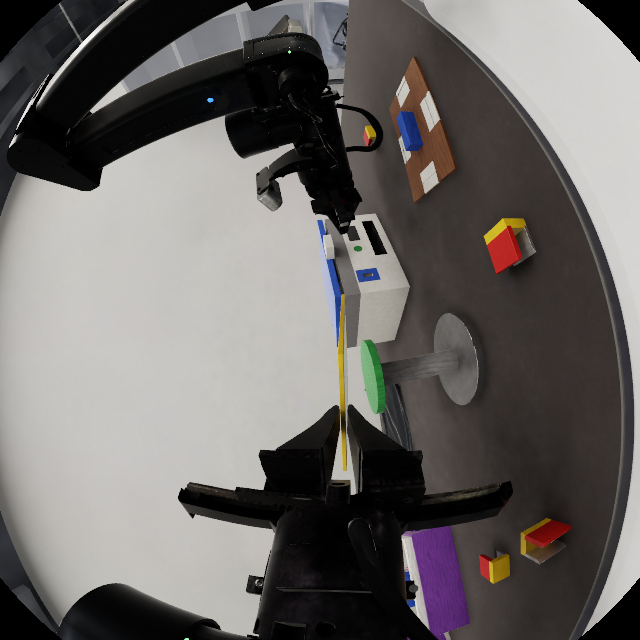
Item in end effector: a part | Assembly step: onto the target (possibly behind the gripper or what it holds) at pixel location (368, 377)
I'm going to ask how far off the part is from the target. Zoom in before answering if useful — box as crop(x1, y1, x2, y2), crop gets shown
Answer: crop(150, 290, 460, 600)
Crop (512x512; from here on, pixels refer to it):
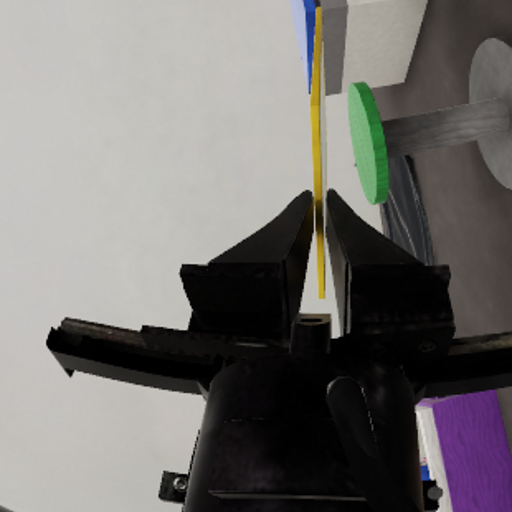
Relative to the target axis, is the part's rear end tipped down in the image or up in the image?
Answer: Up
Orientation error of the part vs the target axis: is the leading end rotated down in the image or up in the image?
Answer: Down
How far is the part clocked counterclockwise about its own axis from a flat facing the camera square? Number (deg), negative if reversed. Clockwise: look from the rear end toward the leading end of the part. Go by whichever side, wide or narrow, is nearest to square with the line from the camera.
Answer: -30
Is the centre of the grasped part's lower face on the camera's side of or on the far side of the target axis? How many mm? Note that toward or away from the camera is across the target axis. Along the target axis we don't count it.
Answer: Hard to tell from this view: somewhere between 27 mm to the camera's side and 2 mm to the camera's side. A closer look or another angle would help.
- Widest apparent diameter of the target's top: 123 px
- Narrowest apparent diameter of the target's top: 20 px
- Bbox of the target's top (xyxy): [347, 84, 376, 205]
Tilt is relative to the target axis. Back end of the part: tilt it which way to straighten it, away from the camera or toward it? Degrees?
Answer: Toward the camera, 6°
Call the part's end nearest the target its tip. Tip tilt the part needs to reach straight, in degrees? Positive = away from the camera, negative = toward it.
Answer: +6°
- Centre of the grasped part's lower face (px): (324,134)
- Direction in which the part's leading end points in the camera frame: [0.99, -0.04, -0.11]
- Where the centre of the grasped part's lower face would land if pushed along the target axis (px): (363,127)
